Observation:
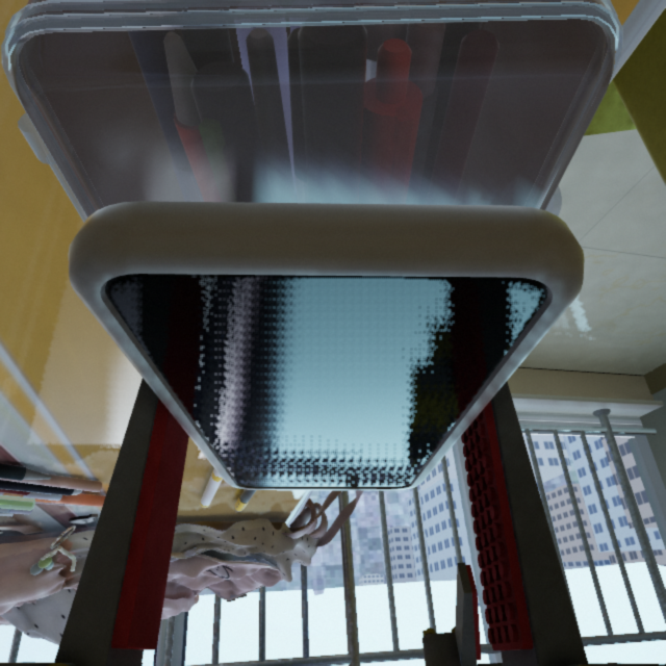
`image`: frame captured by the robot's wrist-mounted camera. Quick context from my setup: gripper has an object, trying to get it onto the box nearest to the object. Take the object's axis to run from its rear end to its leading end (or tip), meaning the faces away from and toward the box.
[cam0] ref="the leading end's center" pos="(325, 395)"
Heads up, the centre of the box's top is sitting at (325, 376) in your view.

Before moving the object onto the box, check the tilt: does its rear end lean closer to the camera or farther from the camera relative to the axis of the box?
farther

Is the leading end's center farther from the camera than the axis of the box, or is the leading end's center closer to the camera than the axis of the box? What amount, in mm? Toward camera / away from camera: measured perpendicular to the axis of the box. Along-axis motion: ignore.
0.0 mm

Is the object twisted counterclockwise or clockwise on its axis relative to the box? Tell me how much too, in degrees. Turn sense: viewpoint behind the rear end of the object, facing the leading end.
clockwise, 1°

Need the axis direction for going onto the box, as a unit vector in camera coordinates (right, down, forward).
[-0.06, -0.87, 0.49]

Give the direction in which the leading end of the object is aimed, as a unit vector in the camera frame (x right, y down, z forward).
[0.00, -0.89, 0.46]

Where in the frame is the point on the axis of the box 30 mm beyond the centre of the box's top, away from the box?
(331, 489)

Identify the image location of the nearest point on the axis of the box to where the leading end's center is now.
(326, 395)

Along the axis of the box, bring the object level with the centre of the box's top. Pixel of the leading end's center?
(324, 376)

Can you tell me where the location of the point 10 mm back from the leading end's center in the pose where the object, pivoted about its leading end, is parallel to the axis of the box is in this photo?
(327, 431)

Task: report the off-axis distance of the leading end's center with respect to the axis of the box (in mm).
0.2 mm

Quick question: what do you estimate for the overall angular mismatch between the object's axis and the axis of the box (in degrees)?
4°
